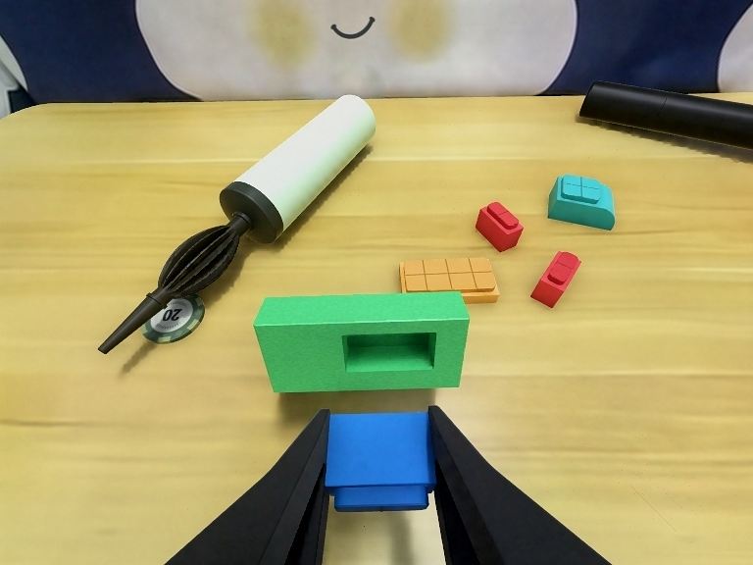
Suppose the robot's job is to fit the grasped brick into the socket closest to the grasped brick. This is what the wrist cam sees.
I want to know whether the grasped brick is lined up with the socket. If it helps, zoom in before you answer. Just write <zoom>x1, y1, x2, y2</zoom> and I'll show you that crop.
<zoom>260, 275, 550, 565</zoom>
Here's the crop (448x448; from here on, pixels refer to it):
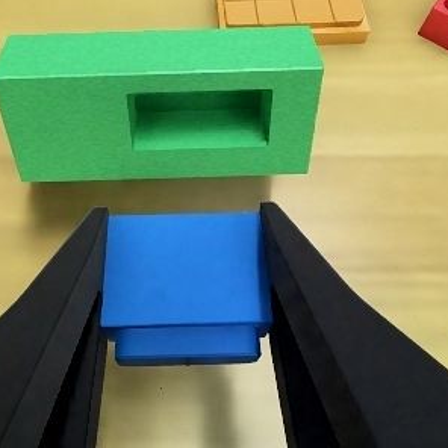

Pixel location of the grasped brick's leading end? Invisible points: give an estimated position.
(184, 227)

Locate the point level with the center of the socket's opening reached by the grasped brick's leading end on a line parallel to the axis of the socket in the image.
(182, 126)

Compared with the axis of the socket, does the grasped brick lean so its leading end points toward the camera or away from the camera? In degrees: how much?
toward, 16°

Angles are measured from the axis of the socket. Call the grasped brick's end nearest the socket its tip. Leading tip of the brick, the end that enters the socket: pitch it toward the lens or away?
Away

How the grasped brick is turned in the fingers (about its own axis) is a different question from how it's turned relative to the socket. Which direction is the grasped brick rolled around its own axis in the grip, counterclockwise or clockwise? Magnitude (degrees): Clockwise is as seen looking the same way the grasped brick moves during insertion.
clockwise, 1°

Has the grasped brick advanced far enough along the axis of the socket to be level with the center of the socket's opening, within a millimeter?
no

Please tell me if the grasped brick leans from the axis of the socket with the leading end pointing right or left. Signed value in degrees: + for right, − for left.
0

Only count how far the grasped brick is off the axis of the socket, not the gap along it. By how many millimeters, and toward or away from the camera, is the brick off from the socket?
2 mm away from the camera.

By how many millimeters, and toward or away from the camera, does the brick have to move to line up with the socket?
2 mm toward the camera.

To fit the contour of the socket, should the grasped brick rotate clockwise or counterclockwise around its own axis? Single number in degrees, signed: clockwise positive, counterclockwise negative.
-1

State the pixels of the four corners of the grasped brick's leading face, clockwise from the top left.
(105, 215), (263, 211), (255, 237), (113, 240)

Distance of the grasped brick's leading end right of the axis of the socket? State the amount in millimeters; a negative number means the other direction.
-5

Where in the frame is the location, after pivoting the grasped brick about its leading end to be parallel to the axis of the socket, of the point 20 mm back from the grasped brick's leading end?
(186, 326)

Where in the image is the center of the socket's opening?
(199, 121)

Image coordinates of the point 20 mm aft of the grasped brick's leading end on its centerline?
(187, 337)

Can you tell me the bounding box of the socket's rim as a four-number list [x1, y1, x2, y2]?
[125, 88, 273, 150]
